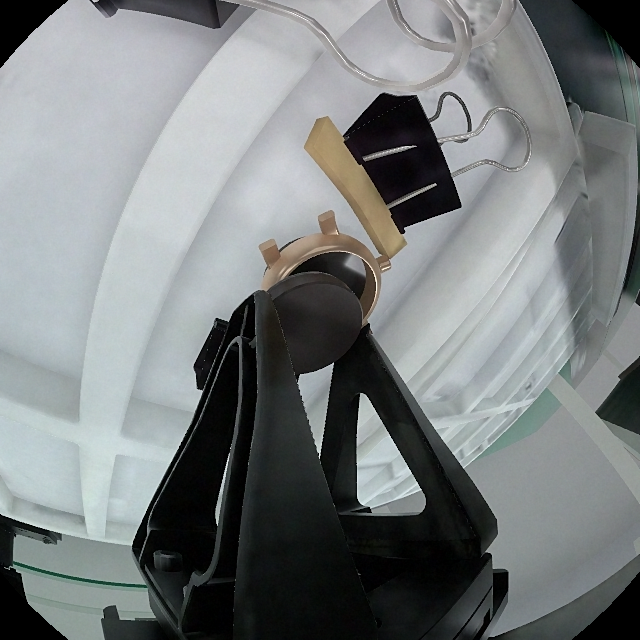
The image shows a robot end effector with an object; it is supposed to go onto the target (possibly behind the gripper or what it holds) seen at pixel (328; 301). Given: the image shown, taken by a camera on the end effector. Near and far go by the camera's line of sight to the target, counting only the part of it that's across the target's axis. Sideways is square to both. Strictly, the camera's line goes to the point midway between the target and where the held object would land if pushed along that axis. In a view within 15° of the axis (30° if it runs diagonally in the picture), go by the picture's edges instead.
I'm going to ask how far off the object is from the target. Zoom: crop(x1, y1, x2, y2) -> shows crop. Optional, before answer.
crop(160, 210, 460, 510)
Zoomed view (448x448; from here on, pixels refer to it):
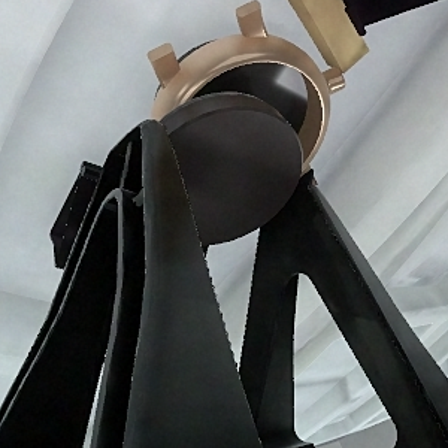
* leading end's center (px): [214, 164]
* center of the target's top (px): [252, 136]
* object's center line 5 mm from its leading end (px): [222, 179]
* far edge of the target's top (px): [281, 191]
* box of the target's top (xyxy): [160, 50, 332, 207]
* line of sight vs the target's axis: 40 deg
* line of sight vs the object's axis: 41 deg
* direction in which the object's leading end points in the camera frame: [-0.35, -0.58, 0.74]
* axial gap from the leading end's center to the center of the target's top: 2.0 mm
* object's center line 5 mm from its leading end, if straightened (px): [222, 179]
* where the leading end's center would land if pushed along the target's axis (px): [212, 159]

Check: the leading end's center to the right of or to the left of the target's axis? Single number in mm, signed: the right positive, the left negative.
-9.8
